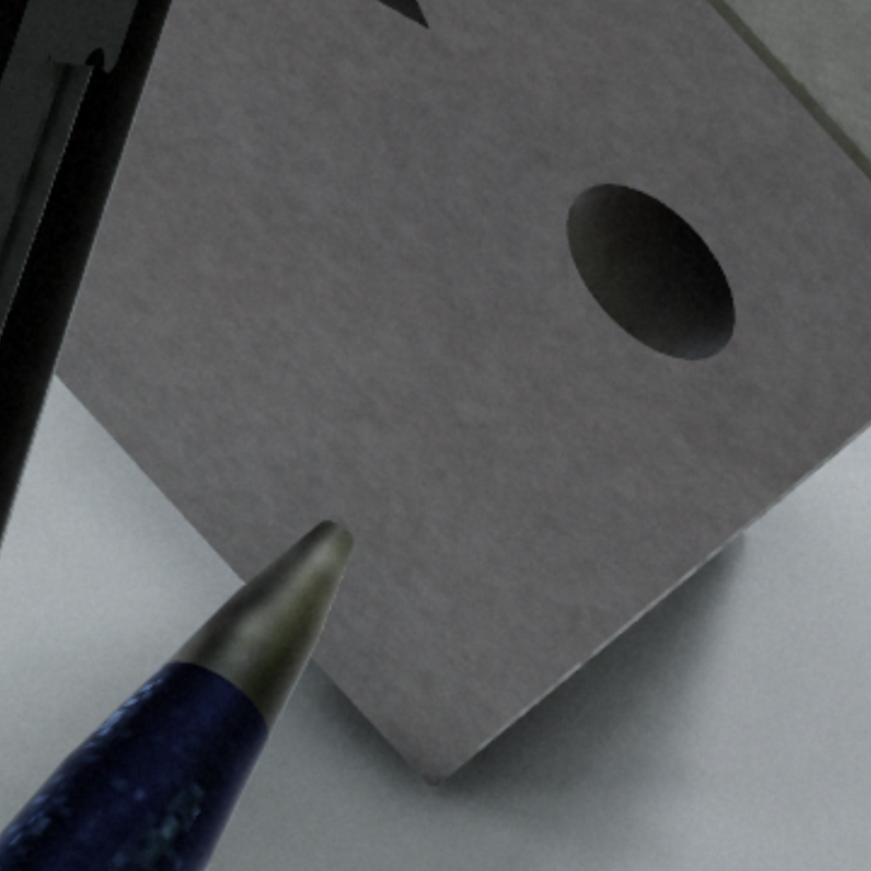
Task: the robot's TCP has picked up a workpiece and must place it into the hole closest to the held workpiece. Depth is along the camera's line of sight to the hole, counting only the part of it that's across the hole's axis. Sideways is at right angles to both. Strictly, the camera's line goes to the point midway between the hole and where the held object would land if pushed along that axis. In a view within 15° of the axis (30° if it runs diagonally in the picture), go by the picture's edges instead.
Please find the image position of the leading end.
(336, 535)
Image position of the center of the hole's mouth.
(650, 272)
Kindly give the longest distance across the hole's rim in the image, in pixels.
211 px
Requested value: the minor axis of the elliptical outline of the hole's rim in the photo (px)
120 px
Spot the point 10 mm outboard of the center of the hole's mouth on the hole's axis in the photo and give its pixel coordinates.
(549, 364)
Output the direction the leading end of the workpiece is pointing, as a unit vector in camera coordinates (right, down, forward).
[0.49, -0.69, 0.54]
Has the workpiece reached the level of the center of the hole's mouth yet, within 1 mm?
no
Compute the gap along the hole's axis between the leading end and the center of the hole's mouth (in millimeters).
34.3 mm
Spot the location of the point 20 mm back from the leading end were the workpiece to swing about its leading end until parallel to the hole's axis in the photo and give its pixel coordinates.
(116, 735)
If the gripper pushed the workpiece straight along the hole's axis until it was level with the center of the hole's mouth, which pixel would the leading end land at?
(693, 211)
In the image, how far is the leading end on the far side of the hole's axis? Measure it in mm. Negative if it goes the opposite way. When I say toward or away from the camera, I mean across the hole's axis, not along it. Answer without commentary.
-7.7
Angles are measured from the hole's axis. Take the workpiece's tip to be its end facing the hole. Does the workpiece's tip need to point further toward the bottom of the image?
Yes
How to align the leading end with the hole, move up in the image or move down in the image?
down
